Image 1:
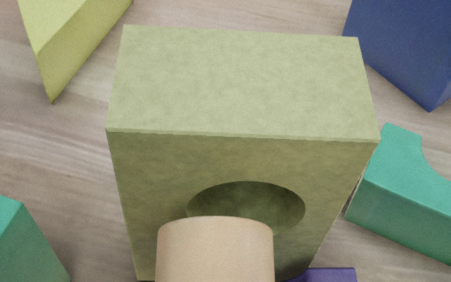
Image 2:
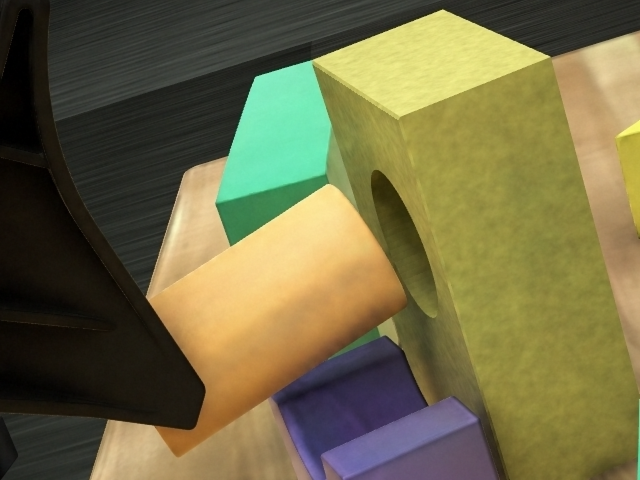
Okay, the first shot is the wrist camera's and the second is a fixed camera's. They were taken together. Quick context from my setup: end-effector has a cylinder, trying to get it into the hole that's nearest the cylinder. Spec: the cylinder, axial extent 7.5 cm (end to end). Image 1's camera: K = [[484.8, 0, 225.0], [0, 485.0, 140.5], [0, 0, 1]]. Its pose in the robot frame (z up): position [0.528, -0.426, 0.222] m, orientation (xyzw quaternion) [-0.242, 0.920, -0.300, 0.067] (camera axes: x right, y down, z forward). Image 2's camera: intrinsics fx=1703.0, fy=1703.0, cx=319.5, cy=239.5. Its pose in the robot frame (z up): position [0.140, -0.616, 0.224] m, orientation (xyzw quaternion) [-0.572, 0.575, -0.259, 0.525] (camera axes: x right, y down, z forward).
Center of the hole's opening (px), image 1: (245, 213)
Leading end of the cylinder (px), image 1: (214, 231)
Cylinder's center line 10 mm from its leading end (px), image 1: (214, 261)
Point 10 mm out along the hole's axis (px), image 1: (245, 240)
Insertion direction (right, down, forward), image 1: [0.00, -0.81, 0.58]
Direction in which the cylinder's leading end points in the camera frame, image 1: [0.01, -0.91, 0.42]
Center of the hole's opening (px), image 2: (403, 244)
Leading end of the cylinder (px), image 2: (368, 244)
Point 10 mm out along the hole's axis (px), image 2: (370, 257)
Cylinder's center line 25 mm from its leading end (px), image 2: (292, 293)
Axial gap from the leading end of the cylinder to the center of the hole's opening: 7 mm
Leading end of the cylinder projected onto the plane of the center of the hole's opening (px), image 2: (391, 235)
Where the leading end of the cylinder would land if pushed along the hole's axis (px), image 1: (215, 212)

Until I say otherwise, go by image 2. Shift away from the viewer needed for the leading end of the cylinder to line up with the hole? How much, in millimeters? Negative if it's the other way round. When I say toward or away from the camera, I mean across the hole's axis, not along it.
-10

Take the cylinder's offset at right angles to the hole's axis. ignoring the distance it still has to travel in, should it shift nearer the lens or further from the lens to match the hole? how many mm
nearer the lens, 10 mm

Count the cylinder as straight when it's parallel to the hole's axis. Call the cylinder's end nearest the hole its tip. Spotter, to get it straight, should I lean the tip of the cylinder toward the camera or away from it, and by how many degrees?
Away from the camera, 4°

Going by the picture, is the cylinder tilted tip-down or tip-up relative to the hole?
tip-up

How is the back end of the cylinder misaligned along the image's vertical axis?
Tilted down
